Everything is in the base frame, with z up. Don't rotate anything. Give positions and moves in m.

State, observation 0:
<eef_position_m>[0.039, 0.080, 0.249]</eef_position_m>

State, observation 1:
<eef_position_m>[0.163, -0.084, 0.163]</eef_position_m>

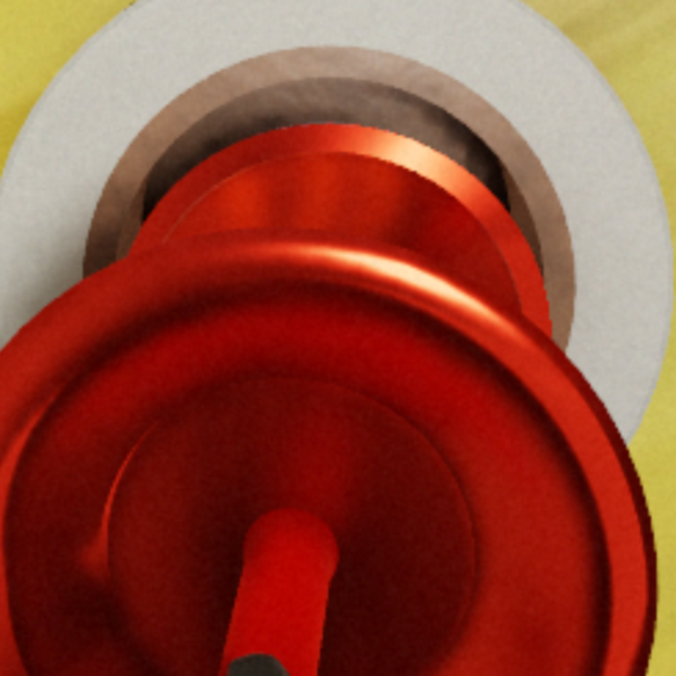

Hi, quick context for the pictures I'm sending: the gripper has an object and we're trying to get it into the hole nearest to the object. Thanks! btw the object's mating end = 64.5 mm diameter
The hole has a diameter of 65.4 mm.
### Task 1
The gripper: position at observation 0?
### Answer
[0.039, 0.080, 0.249]
